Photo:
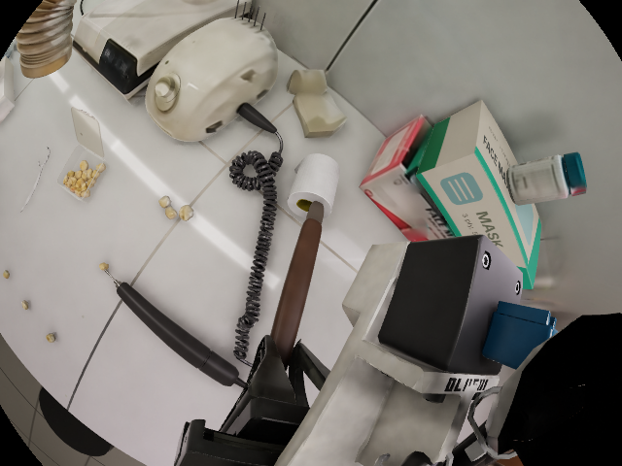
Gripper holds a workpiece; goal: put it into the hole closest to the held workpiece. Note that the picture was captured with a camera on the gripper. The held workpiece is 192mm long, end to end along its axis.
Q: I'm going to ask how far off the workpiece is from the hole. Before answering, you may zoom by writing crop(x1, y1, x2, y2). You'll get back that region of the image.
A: crop(250, 170, 350, 270)
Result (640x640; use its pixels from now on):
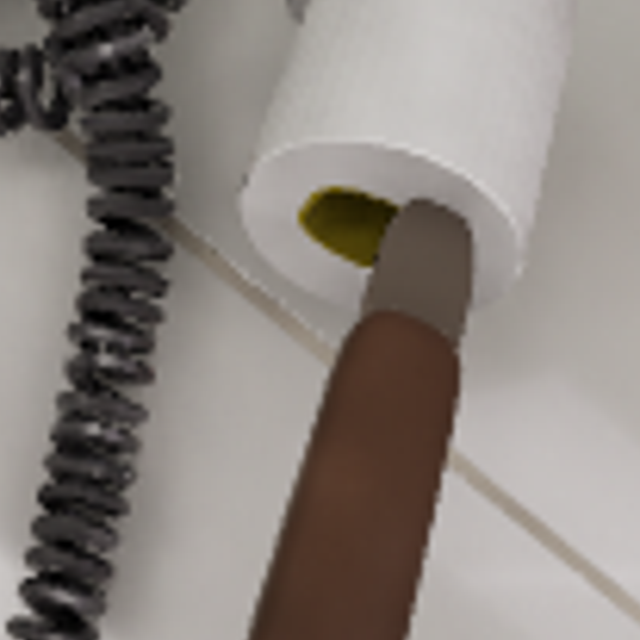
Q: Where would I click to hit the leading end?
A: [442, 207]
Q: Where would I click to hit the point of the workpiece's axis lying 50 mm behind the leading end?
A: [361, 508]
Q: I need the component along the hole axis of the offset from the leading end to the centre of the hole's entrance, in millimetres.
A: 1.1 mm
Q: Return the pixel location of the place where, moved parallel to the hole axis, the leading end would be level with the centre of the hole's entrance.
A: [444, 201]
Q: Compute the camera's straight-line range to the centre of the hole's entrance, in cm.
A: 23.5 cm
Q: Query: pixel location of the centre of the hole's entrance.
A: [378, 236]
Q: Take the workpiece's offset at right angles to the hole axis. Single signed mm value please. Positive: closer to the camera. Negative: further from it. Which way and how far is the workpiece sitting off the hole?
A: 12.7
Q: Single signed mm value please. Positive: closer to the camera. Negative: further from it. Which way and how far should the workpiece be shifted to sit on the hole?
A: -12.7
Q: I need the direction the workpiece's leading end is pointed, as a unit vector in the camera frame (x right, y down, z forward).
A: [0.22, -0.82, 0.52]
